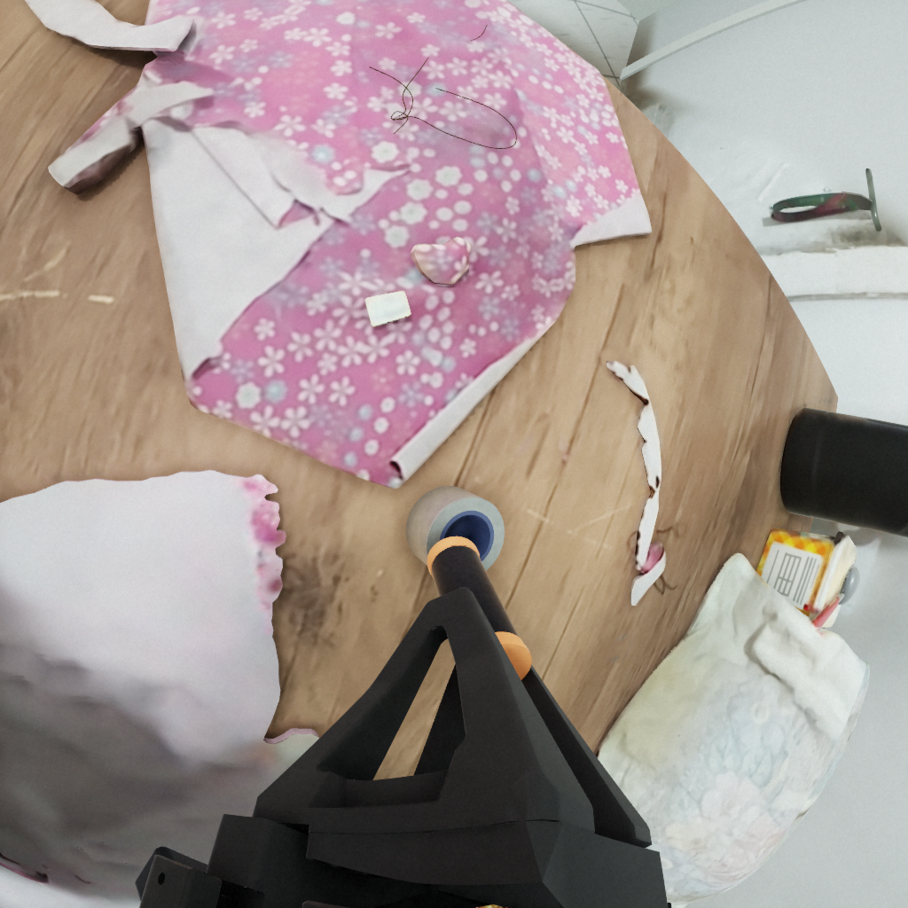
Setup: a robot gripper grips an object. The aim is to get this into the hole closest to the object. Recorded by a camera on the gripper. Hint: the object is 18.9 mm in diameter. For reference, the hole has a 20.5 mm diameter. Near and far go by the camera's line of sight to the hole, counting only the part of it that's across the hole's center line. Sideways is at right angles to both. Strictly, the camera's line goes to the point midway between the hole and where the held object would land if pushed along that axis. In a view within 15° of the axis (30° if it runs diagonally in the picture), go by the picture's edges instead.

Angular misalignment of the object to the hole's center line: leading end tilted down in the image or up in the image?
Up
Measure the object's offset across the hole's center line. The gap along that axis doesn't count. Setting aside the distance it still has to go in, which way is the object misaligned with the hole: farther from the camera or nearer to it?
Nearer
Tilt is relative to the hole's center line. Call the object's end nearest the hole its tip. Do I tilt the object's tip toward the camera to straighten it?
Yes.
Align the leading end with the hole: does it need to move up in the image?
Yes
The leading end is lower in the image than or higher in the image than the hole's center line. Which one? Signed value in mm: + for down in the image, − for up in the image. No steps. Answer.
8.5
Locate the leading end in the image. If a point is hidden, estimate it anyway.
(452, 558)
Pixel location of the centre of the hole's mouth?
(467, 540)
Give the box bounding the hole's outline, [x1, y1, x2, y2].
[443, 514, 490, 565]
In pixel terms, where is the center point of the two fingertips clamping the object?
(468, 615)
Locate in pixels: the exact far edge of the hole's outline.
(484, 553)
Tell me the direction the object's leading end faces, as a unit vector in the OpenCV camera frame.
[-0.21, -0.32, 0.92]
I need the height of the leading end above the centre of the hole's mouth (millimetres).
6.8
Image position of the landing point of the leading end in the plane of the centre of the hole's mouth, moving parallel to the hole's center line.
(444, 552)
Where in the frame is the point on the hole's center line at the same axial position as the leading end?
(476, 546)
